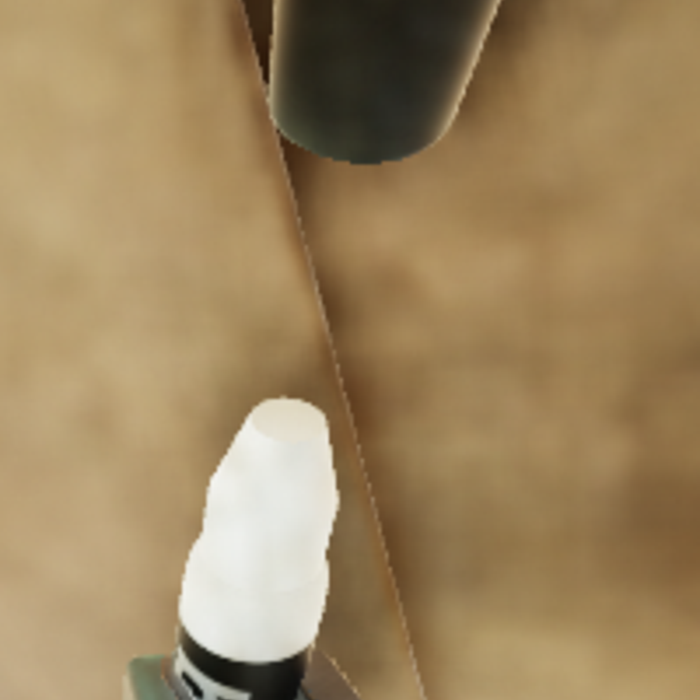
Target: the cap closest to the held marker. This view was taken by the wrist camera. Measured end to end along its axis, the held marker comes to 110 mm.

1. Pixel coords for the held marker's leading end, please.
(288, 420)
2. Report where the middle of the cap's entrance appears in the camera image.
(359, 106)
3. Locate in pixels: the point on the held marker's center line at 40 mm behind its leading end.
(236, 674)
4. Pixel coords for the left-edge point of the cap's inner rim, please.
(272, 95)
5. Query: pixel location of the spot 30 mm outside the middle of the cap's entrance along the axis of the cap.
(297, 378)
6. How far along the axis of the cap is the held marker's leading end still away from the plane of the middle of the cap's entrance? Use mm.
33.2 mm
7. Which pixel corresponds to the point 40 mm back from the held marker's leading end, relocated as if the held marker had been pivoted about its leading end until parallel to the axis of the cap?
(239, 636)
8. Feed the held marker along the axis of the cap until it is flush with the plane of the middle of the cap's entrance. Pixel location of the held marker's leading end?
(354, 126)
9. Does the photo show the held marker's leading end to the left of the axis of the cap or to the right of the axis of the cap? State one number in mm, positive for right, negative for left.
0.0
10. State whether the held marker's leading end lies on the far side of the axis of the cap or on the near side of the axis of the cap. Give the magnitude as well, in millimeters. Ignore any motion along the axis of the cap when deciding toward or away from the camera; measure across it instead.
near side, 2.9 mm
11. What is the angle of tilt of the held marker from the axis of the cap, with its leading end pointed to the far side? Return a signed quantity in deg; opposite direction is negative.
+9.6
